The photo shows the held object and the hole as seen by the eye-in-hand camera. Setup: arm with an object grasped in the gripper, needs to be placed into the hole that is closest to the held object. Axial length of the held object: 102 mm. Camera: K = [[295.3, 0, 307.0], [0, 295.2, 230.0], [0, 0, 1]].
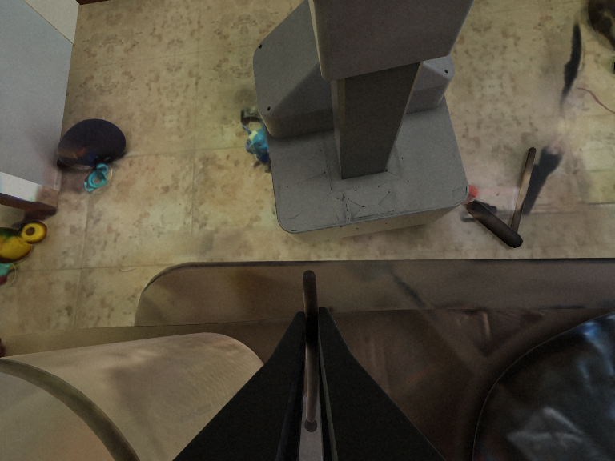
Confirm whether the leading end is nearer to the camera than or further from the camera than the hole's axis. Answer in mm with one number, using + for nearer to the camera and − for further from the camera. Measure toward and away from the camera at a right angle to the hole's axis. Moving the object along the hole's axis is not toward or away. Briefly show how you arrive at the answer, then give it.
Leading end at [311, 418], hole at [310, 424]
Gap along the axis ≈ 12.2 mm
Pushed straight in, it lands at [311, 428]
Its miss has a component of 3.9 px nearer to the camera
Scale that way ≈ 2.06 px/mm
Offset = 3.9 / 2.06 = 1.9 mm
Answer: 1.9
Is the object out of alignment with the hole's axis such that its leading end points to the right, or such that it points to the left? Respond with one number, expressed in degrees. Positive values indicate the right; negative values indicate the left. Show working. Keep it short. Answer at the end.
Leading end at [311, 418]
50 mm back along its center line: [310, 363]
If it were straight, that would be at [308, 365]
The difference has a component of 1.5 px to the right
At about 2.38 px/mm, that's 1.5 / 2.38 = 0.6 mm
Its rear end leans asin(0.6 / 50) = 1° that way, so its leading end points to the left
Answer: -1
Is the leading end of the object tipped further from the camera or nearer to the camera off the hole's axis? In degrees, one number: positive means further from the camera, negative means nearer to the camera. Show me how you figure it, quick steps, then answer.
If it were straight, the object would be seen about 22° from end-on
It's seen about 23° from end-on
Its rear end leans 23 - 22 = 1° further from the camera, so its leading end points nearer to the camera
Answer: -1
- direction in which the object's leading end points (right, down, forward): [0.01, 0.83, 0.56]
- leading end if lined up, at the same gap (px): [310, 414]
